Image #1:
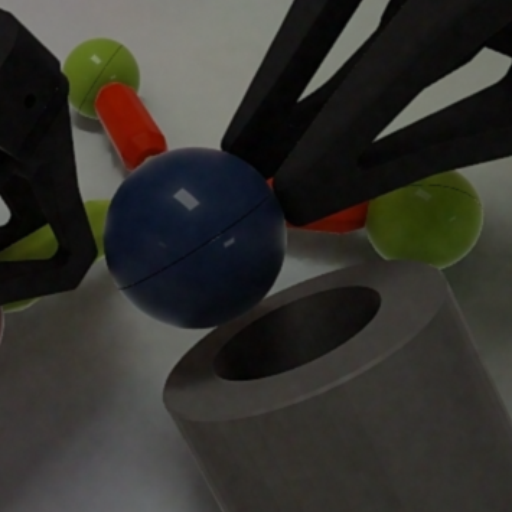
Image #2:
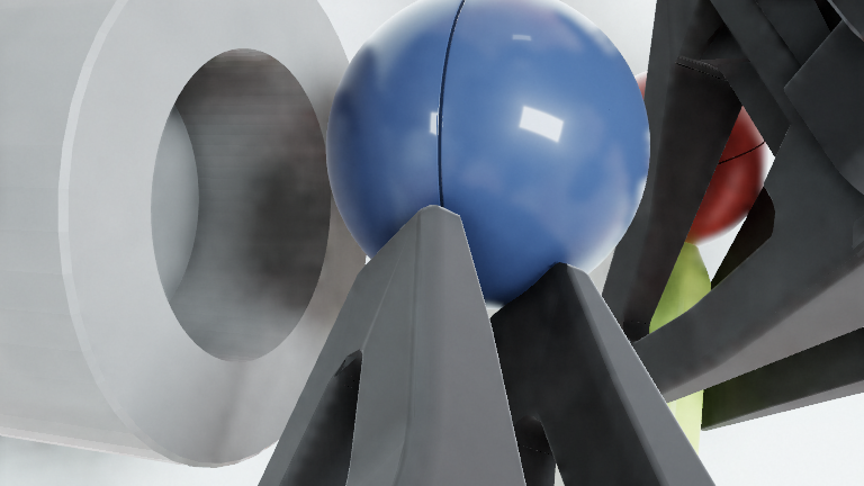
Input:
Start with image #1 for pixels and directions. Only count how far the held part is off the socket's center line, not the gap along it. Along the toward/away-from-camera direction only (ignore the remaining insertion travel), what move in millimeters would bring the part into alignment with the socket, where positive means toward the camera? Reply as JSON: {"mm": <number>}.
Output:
{"mm": -3}
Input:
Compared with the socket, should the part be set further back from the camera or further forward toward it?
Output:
Further back
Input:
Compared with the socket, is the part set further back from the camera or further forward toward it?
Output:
Further forward
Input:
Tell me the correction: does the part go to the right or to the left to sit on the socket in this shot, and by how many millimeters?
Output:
To the right, 7 millimeters
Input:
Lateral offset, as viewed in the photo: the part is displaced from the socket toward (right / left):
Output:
Left
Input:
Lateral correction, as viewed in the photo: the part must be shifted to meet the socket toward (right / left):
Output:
Right
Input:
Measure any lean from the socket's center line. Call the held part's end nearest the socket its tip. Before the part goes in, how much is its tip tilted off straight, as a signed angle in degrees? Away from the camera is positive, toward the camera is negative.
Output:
-3°
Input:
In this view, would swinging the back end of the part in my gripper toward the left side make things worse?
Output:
Yes
